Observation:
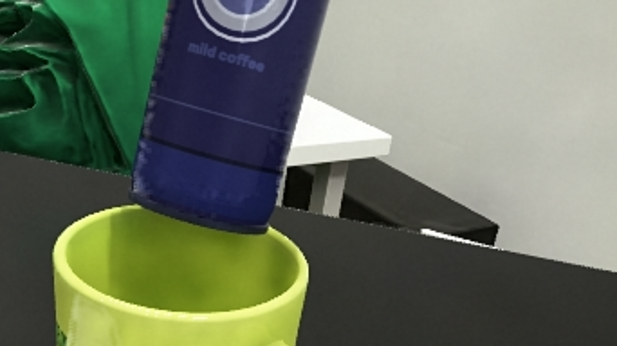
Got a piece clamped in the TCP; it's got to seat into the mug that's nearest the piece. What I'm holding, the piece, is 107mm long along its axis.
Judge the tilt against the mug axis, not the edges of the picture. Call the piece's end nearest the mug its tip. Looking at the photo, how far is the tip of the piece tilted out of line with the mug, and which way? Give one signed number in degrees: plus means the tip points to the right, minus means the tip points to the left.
-9°
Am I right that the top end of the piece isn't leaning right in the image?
No
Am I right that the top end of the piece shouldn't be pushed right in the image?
Yes
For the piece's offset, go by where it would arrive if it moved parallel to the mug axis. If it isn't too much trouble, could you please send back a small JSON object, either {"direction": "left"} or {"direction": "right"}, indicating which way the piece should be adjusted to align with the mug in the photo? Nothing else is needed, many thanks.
{"direction": "left"}
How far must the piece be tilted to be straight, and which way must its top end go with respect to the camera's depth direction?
15 degrees, top end toward the camera
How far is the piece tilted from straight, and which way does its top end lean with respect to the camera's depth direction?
15 degrees, top end away from the camera
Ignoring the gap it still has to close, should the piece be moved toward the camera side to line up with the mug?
Yes
